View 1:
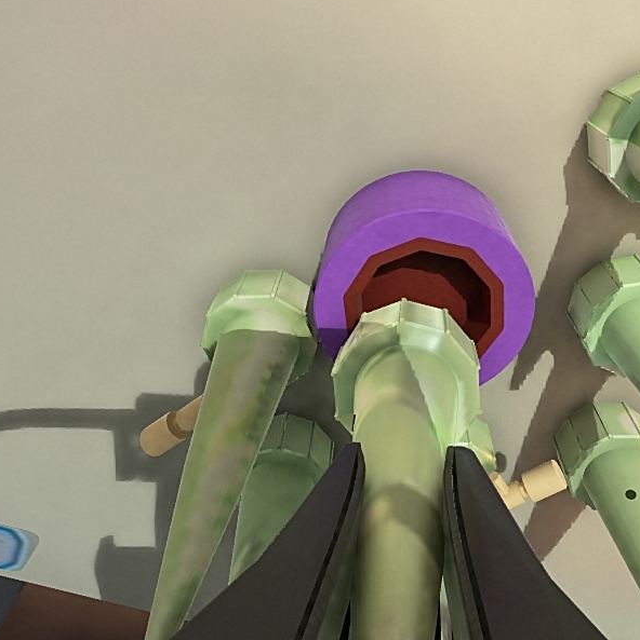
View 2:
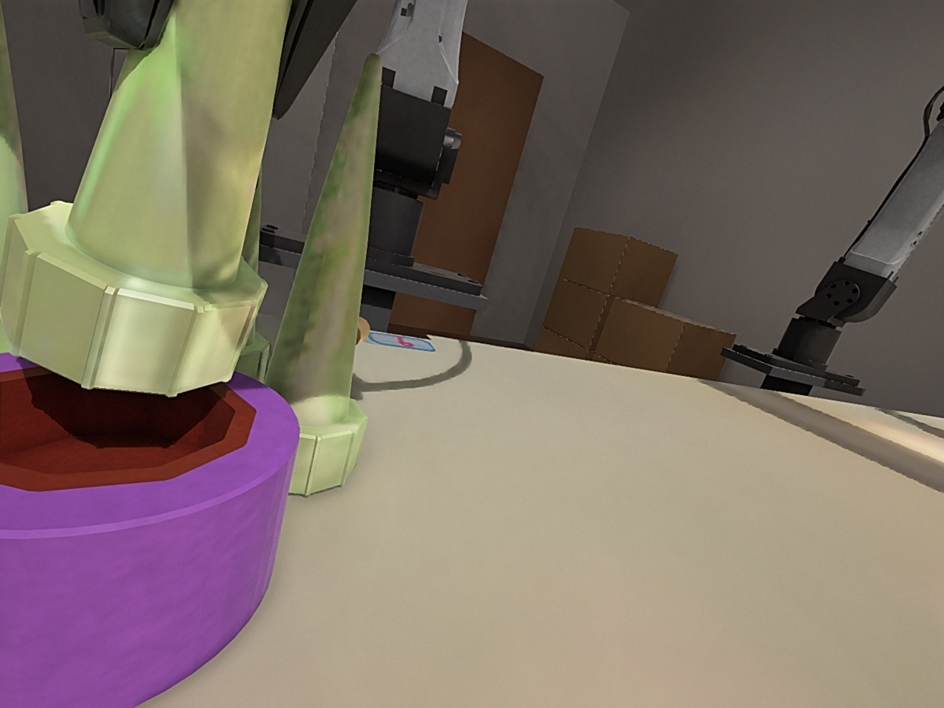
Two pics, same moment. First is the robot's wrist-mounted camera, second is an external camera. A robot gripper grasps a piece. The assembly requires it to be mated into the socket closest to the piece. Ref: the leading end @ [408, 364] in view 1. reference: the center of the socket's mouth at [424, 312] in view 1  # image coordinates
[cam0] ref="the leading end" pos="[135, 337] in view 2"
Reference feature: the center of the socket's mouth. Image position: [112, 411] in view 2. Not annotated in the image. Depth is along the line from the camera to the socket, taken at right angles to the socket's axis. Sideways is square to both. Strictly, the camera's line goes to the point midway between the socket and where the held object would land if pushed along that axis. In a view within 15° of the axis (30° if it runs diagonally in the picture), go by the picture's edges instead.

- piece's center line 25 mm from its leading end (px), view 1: [405, 415]
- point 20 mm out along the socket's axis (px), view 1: [431, 362]
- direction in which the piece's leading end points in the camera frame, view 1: [0.03, -0.16, 0.99]
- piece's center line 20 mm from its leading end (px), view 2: [166, 225]
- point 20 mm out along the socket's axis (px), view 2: [123, 282]
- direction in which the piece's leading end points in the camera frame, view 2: [-0.48, 0.82, 0.33]
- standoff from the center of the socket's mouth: 8.8 mm
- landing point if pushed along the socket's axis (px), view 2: [130, 386]
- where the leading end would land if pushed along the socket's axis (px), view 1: [406, 343]
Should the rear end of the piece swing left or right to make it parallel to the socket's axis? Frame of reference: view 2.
left
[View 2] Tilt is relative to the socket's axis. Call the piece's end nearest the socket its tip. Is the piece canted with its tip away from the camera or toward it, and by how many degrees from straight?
Tip away from the camera, 12°
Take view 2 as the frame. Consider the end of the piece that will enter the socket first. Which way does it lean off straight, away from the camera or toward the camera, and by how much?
Away from the camera, 12°
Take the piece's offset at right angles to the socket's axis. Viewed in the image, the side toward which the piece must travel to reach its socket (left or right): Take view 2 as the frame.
Left
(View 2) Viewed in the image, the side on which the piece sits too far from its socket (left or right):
Right
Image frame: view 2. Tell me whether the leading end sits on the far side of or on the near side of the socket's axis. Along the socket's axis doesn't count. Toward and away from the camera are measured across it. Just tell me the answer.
far side
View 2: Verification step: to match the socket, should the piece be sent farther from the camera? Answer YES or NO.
NO
